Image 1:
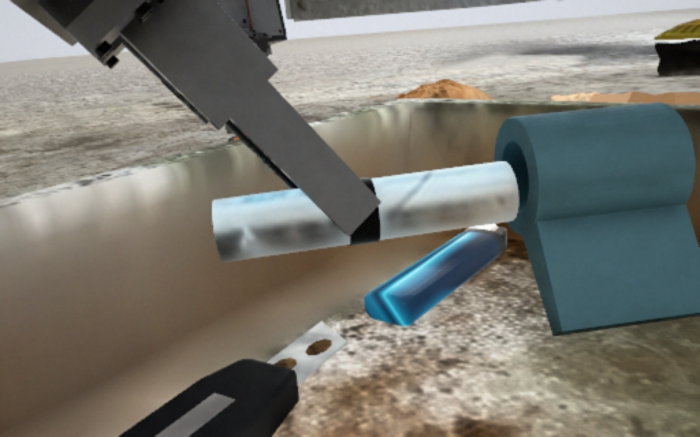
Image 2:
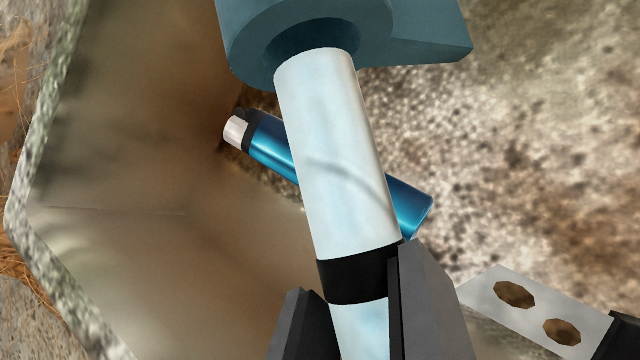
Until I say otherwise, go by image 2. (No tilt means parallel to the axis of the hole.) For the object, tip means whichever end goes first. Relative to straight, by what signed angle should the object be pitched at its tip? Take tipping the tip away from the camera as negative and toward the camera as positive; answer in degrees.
-1.9°
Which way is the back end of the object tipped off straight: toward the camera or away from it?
The back end is tipped away from the camera.
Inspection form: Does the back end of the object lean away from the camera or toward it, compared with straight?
The back end leans 1.9° away from the camera.
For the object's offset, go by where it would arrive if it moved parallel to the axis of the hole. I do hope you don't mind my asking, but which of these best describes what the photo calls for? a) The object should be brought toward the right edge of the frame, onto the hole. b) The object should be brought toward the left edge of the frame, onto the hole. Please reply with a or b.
a
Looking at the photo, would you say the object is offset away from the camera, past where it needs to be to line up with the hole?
Yes
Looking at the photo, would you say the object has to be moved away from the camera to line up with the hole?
No
